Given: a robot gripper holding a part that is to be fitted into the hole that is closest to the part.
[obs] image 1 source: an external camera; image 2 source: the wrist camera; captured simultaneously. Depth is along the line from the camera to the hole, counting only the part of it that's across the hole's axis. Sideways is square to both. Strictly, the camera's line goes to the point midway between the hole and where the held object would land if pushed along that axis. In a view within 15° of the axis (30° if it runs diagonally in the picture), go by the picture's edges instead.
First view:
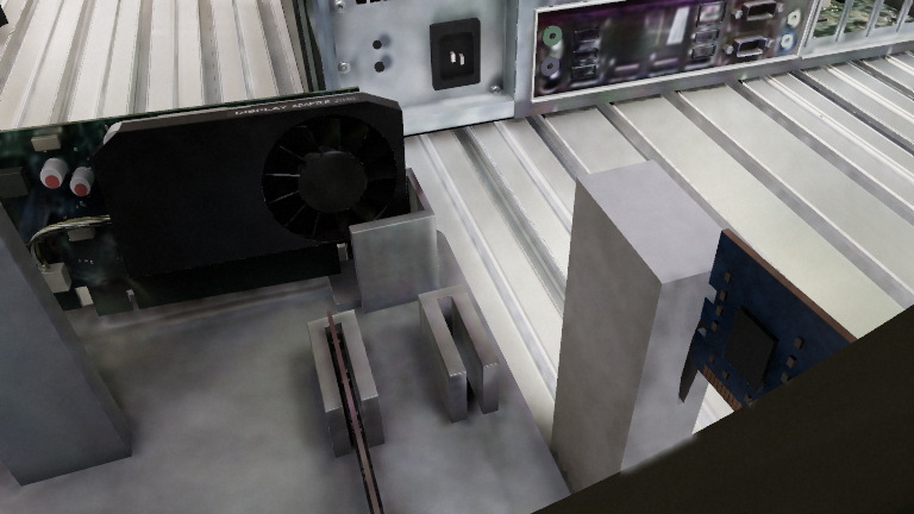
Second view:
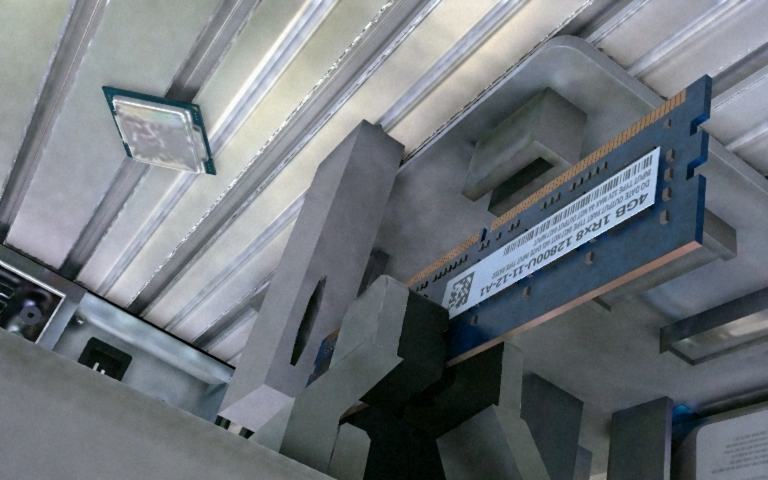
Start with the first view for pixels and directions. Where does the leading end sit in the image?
(707, 299)

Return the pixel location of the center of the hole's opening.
(694, 357)

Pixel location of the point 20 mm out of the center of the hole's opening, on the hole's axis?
(757, 439)

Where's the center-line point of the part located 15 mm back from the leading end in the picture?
(767, 360)

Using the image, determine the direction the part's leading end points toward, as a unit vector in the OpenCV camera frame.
[-0.35, -0.58, 0.74]

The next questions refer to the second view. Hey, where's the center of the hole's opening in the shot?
(309, 318)

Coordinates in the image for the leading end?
(307, 389)

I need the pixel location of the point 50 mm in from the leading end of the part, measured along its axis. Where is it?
(398, 335)

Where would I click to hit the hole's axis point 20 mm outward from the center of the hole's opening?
(343, 294)

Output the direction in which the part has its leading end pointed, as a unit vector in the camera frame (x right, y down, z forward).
[-0.47, 0.39, 0.79]

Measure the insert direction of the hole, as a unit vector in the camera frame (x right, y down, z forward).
[-0.52, 0.40, 0.76]

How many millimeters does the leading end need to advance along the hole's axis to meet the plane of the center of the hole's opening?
4 mm

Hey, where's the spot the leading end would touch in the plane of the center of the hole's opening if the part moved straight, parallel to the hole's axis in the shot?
(300, 393)

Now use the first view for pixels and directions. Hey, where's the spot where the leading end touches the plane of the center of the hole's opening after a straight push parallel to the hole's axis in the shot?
(694, 283)

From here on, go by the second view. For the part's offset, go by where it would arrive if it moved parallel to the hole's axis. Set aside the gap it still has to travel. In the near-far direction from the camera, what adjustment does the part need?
Move it farther from the camera.

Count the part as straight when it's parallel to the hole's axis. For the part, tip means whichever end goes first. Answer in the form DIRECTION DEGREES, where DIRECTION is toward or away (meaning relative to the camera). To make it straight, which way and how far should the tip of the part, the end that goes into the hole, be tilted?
toward 3
